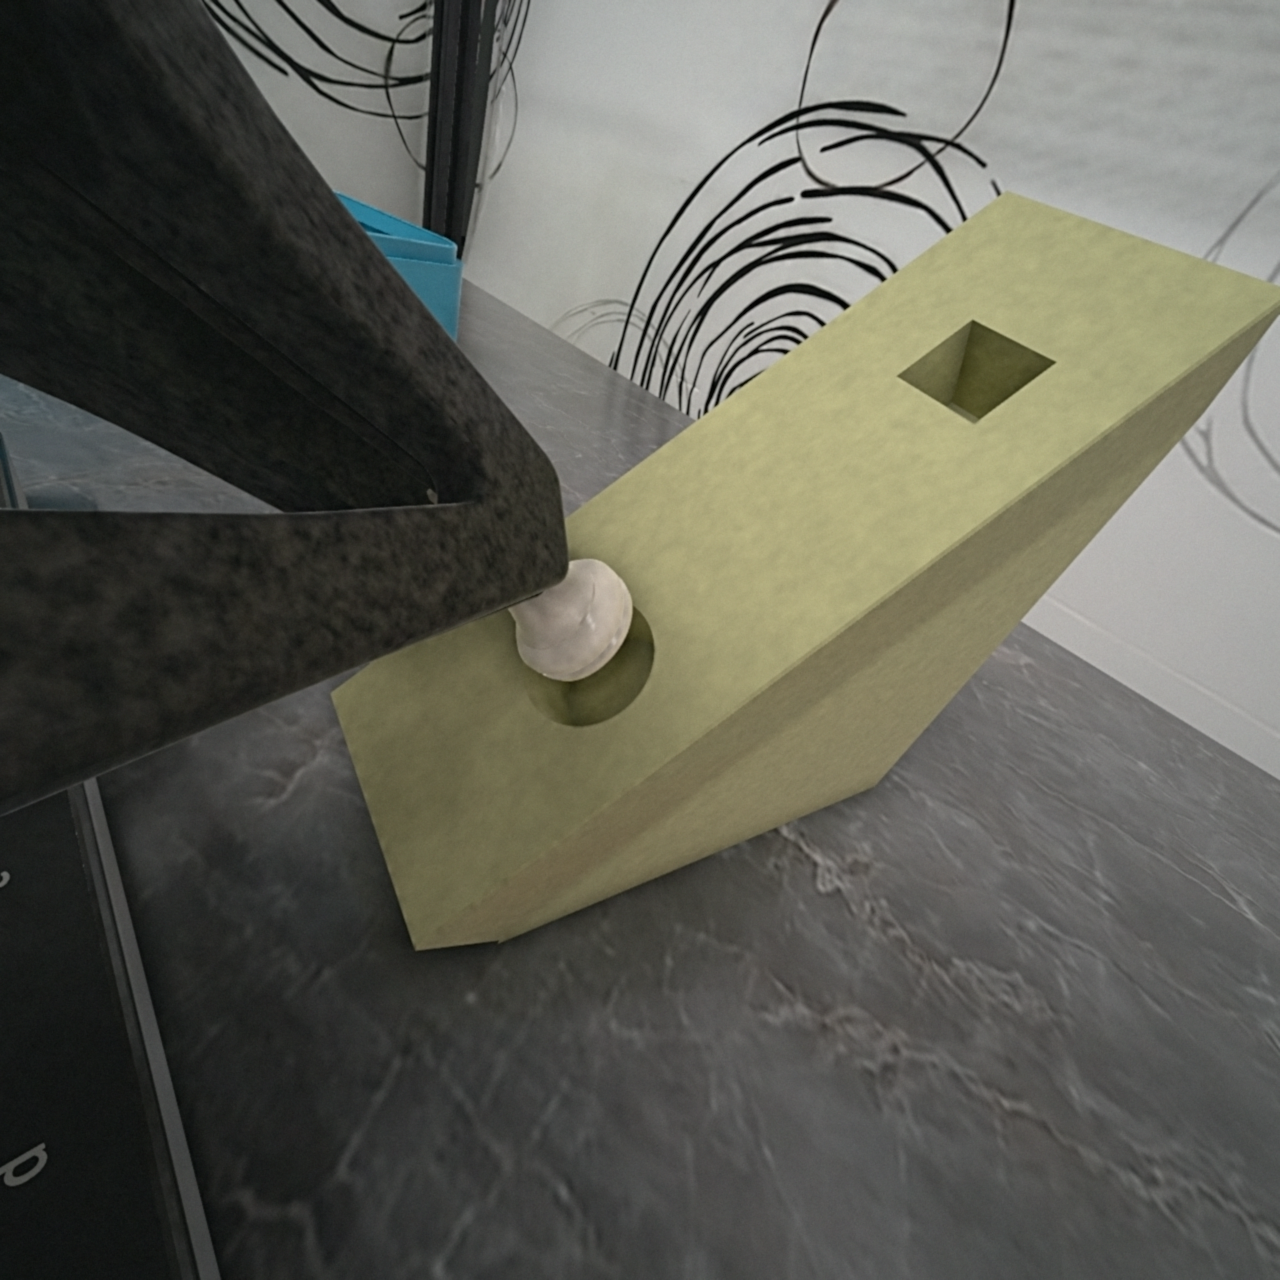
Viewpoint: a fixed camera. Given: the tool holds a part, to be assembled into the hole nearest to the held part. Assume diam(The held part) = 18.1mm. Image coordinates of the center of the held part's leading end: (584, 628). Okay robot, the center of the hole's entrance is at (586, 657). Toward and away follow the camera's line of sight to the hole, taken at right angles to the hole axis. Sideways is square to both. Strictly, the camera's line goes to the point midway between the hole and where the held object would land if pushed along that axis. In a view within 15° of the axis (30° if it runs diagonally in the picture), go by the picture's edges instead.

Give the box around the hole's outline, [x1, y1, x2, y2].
[522, 594, 654, 726]

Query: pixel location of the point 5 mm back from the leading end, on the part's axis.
(563, 611)

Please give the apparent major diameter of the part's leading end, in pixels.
121

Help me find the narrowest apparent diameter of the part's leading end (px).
79

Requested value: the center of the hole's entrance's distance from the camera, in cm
8.4 cm

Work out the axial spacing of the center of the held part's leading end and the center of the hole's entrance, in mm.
2.5

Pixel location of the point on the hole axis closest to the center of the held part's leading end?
(580, 651)

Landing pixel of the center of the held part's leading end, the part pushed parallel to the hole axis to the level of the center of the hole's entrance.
(591, 634)

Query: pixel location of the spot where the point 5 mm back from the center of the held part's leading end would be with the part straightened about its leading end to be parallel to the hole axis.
(571, 613)

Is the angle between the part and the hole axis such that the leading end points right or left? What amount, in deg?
7.8° right

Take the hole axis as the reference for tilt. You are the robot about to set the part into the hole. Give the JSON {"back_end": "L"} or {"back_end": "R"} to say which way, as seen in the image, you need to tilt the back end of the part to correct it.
{"back_end": "R"}

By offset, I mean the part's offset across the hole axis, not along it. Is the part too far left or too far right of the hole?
right

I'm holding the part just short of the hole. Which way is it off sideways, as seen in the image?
Right.

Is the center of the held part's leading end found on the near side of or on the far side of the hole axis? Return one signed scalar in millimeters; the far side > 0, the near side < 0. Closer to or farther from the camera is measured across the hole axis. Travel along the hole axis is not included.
2.4

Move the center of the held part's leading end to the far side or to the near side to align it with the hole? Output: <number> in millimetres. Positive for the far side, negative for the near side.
-2.4

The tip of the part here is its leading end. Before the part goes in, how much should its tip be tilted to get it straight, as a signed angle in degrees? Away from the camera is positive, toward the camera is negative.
+14.6°

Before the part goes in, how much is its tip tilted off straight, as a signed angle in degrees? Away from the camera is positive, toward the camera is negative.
-14.6°
